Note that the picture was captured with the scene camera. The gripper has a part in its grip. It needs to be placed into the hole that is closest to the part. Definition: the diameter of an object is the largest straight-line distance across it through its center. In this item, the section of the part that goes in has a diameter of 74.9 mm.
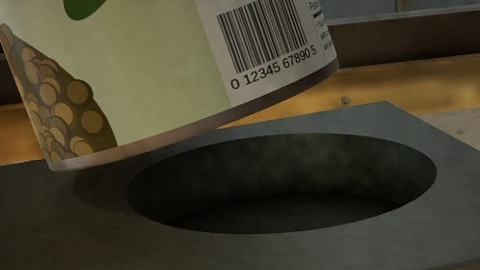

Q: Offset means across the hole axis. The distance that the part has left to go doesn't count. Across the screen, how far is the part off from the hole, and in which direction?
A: 19.4 mm to the left
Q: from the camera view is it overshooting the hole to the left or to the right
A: to the left
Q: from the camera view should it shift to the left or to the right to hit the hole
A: to the right
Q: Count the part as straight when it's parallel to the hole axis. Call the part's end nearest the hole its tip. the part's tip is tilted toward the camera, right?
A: yes
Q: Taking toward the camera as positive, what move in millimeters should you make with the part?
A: 7.3 mm
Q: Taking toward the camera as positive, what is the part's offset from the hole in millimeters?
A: -7.3 mm
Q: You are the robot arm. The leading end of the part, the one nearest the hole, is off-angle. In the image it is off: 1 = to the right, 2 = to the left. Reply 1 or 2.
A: 1
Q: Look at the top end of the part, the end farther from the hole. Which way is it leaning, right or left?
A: Left
